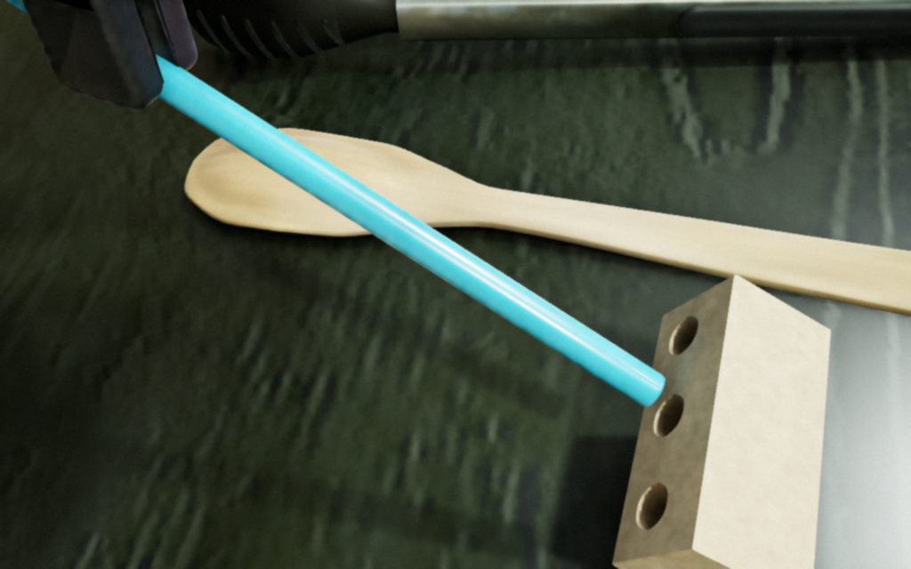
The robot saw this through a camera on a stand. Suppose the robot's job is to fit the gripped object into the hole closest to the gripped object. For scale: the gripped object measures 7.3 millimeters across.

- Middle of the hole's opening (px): (668, 415)
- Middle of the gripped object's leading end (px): (656, 393)
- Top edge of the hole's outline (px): (679, 394)
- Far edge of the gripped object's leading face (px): (651, 391)
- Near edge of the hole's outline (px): (679, 421)
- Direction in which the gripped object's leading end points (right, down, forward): [0.84, 0.54, 0.01]
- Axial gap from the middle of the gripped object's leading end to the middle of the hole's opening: 2.9 mm
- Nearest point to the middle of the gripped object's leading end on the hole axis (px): (656, 408)
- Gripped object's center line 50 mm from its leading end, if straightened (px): (433, 273)
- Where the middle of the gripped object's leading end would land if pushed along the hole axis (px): (668, 399)

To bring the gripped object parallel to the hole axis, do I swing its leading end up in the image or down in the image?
Up

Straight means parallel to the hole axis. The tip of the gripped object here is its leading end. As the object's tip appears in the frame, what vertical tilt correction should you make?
Tip tilted up

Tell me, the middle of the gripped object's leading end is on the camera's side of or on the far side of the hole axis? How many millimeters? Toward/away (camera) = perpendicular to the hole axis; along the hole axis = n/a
Far side, 2.8 mm

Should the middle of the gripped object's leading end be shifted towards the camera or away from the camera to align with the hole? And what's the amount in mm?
Towards, 2.8 mm

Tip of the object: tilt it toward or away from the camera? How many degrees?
Away, 12°

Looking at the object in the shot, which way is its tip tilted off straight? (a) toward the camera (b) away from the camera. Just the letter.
a

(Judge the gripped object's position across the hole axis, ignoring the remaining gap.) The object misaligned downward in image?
No
